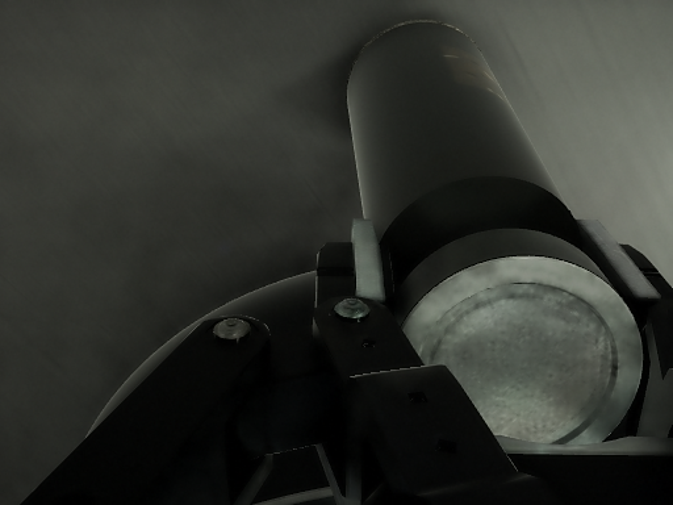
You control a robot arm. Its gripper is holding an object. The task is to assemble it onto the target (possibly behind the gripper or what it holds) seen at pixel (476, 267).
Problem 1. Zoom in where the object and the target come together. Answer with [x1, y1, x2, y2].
[263, 95, 673, 505]
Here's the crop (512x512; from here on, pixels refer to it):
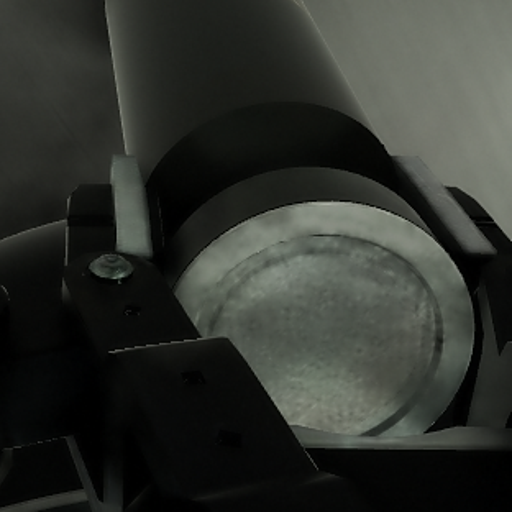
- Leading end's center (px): (296, 302)
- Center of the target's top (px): (266, 215)
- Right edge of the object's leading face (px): (440, 257)
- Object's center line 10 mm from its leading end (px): (310, 337)
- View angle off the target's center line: 37.0°
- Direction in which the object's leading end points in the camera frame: [0.01, -0.37, 0.93]
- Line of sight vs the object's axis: 29.7°
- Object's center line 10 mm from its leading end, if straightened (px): (312, 351)
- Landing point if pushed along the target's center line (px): (271, 225)
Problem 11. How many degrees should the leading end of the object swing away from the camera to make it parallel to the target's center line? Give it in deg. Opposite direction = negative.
-12.5
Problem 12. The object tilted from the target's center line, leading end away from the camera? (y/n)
Yes
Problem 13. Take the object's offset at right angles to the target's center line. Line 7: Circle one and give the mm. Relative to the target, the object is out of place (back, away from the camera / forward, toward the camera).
Back, away from the camera, 2 mm
